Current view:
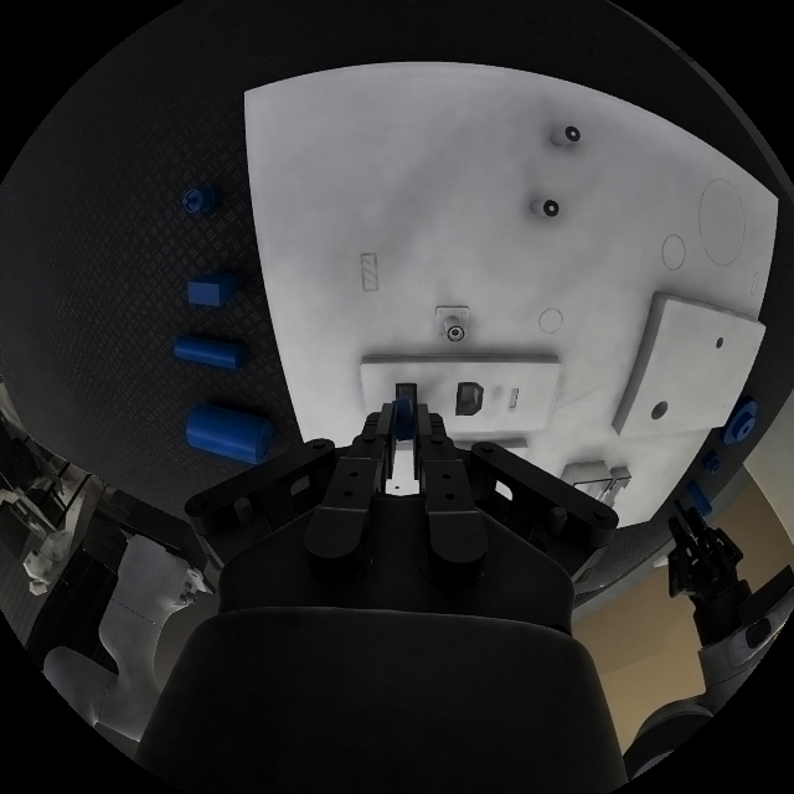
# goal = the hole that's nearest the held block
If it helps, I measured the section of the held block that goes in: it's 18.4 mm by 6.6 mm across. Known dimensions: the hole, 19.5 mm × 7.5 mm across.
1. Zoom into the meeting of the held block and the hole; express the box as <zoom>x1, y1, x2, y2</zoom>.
<zoom>350, 350, 480, 480</zoom>
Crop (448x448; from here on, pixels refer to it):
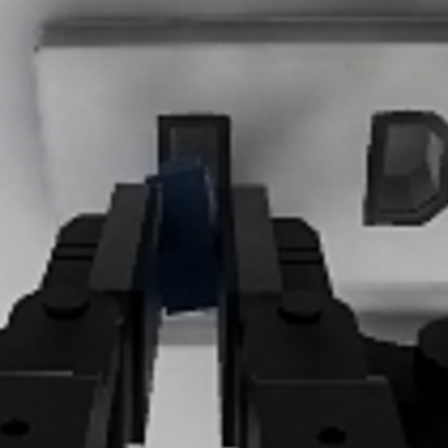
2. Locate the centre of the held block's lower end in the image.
(191, 210)
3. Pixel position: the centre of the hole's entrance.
(195, 175)
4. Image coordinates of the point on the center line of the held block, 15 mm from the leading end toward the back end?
(189, 248)
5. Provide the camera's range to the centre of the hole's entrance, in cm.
18.1 cm
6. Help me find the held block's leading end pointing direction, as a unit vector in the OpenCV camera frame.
[0.04, -0.33, 0.94]
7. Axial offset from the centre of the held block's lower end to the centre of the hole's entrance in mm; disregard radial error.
10 mm
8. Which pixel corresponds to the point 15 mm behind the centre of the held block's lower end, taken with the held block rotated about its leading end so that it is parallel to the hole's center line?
(188, 270)
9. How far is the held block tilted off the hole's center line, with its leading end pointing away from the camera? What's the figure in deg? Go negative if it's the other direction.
15
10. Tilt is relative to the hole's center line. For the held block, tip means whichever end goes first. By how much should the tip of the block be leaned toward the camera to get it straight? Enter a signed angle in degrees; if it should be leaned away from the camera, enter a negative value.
15°
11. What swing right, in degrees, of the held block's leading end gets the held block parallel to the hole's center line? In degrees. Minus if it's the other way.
0
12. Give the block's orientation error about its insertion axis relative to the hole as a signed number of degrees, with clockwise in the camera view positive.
-11°
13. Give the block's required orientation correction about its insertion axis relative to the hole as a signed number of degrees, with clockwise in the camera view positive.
11°
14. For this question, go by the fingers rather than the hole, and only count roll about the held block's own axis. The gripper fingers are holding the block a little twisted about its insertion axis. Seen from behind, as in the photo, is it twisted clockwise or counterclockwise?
Counterclockwise
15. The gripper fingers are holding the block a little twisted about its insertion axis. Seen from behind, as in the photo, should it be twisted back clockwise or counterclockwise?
Clockwise
